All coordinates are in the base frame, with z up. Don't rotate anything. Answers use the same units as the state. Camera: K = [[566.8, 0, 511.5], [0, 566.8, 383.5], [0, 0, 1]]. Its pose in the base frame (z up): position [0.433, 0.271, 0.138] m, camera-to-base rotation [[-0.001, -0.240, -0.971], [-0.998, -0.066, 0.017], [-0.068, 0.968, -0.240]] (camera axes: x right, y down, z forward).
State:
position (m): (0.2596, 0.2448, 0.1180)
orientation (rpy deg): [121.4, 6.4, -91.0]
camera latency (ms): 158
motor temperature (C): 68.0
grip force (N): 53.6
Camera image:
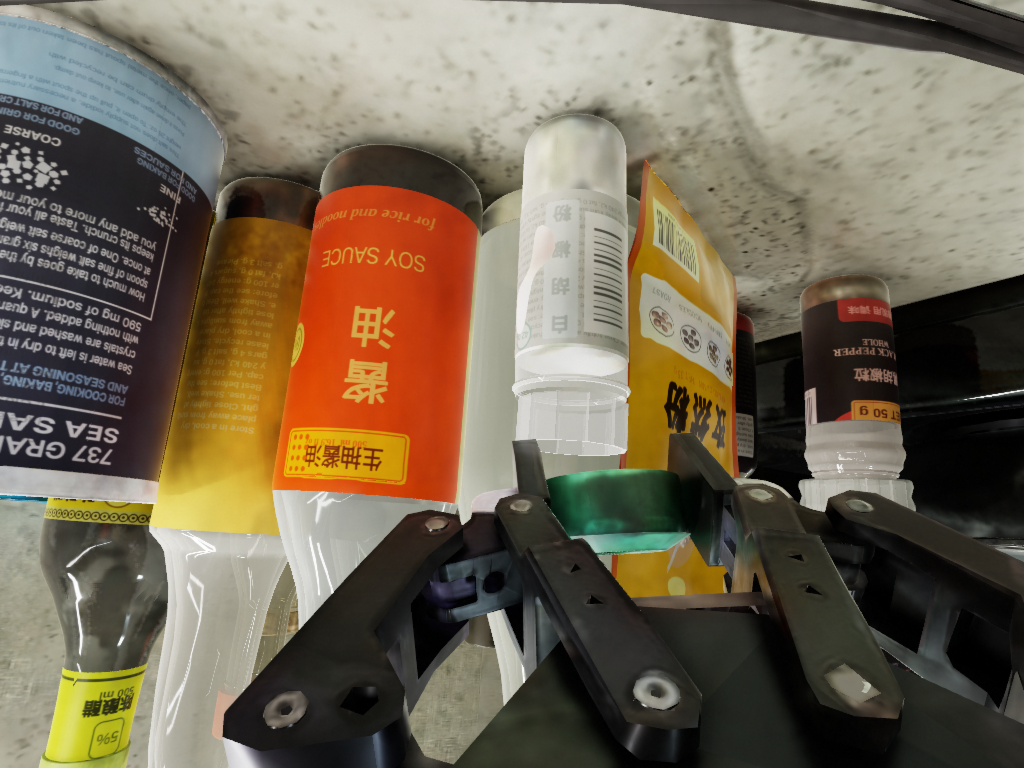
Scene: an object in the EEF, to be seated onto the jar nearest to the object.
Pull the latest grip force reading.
53.6 N
